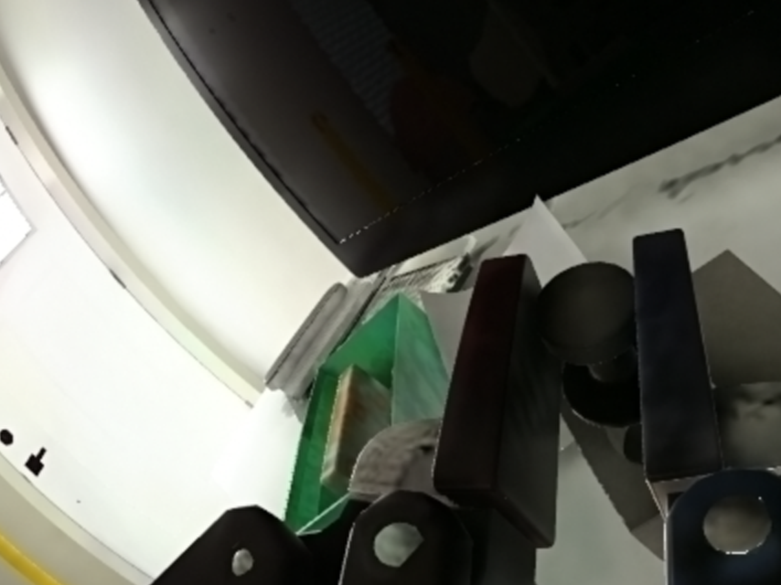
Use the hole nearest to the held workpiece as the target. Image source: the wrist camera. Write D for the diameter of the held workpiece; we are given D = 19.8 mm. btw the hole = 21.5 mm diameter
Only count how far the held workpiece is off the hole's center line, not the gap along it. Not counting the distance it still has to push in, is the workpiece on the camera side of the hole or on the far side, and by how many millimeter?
On the far side, 3.5 mm.

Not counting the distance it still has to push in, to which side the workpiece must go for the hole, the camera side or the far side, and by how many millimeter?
To the camera side, 3.5 mm.

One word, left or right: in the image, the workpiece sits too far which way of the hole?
left
